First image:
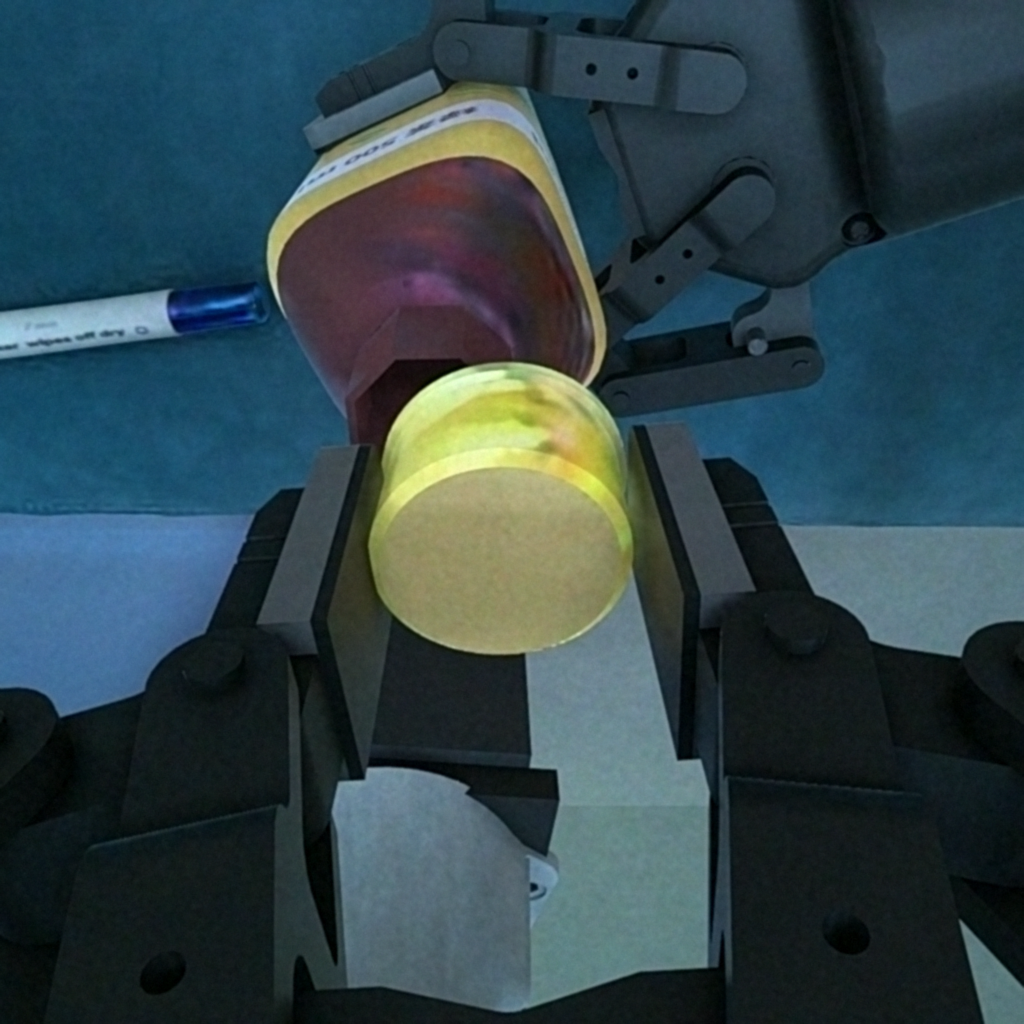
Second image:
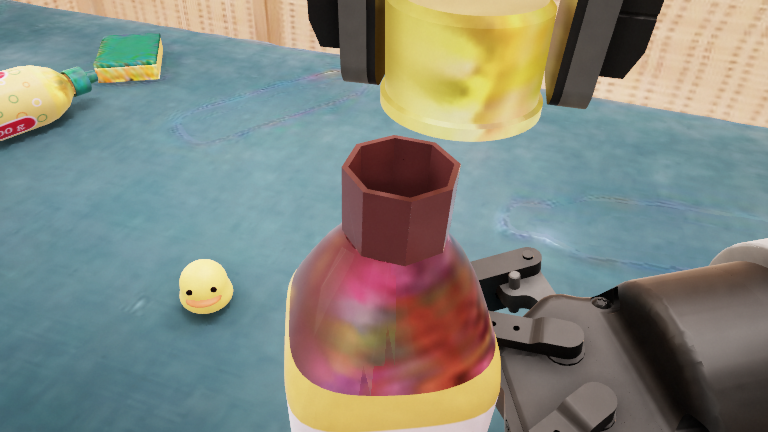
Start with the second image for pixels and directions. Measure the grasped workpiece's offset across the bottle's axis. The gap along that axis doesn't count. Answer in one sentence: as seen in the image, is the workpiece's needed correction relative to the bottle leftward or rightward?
Its needed correction is leftward.

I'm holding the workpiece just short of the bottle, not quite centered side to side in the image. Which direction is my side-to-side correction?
Leftward.
